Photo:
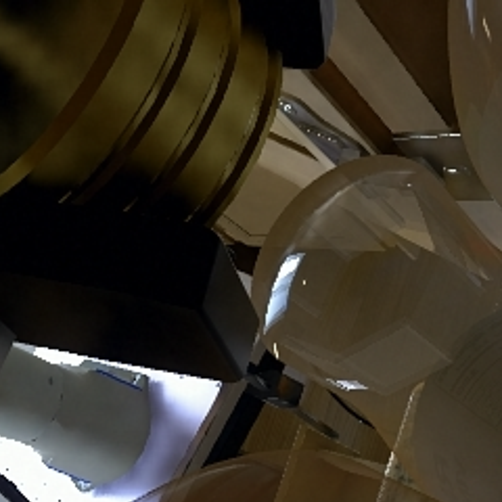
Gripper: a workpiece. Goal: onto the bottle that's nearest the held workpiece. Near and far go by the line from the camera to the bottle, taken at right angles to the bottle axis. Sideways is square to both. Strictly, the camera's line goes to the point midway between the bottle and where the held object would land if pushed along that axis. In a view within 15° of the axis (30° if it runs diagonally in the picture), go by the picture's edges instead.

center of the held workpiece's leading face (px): (164, 150)
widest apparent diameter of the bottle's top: 242 px
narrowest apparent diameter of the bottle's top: 174 px
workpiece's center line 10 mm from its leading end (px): (92, 94)
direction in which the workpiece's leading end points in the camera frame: [0.63, 0.34, 0.70]
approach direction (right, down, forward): [0.58, 0.29, 0.76]
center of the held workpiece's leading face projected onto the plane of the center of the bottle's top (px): (314, 268)

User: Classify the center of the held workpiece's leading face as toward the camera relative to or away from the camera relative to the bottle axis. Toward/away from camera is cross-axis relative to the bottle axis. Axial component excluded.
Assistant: away

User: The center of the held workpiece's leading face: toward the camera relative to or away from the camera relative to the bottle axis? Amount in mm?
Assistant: 4 mm away

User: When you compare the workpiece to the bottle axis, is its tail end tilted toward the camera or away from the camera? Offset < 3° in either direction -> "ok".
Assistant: away

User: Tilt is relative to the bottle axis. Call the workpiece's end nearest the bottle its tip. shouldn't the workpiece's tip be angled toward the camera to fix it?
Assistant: no
